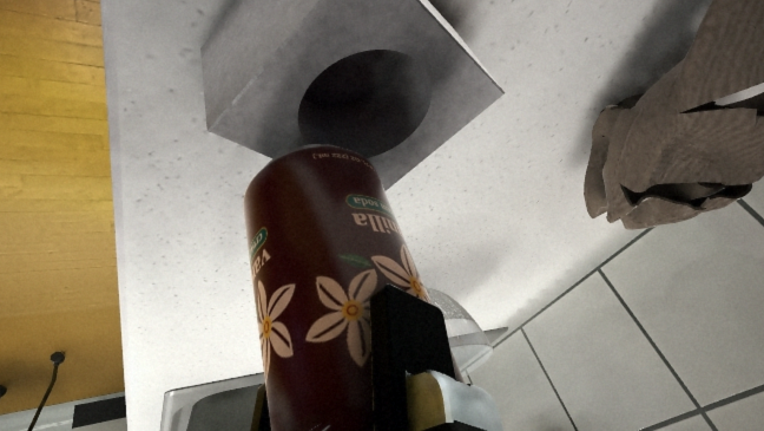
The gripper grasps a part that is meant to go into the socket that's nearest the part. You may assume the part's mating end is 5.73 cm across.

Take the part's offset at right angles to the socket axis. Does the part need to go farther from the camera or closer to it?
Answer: Closer to the camera, by 17.8 mm.
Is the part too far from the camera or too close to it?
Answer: Too far from the camera, by 17.8 mm.
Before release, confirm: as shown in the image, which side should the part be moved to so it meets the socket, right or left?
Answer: Right
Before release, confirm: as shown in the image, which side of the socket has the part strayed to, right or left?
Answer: Left
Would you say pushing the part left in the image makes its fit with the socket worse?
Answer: Yes
